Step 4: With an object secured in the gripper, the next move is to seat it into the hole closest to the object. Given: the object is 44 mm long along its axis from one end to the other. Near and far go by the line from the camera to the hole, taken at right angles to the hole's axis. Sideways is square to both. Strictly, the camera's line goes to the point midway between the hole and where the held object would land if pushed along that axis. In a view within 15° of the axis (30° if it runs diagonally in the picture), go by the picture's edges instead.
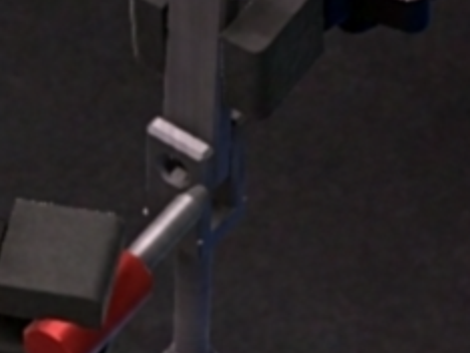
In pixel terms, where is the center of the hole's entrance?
[173, 169]
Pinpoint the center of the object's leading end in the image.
[203, 191]
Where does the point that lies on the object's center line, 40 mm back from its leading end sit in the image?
[62, 340]
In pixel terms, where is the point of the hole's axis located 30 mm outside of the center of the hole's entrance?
[60, 281]
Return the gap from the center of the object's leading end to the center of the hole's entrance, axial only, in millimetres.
2 mm
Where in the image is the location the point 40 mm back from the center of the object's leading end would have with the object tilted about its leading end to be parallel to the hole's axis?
[51, 341]
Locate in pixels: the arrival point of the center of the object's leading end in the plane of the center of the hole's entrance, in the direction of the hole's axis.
[210, 183]
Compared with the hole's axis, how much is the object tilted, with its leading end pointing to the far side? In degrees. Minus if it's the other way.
+4
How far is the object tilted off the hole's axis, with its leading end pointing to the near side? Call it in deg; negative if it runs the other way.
-4
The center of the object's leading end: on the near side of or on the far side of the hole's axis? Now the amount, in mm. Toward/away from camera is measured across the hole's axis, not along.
Near side, 5 mm
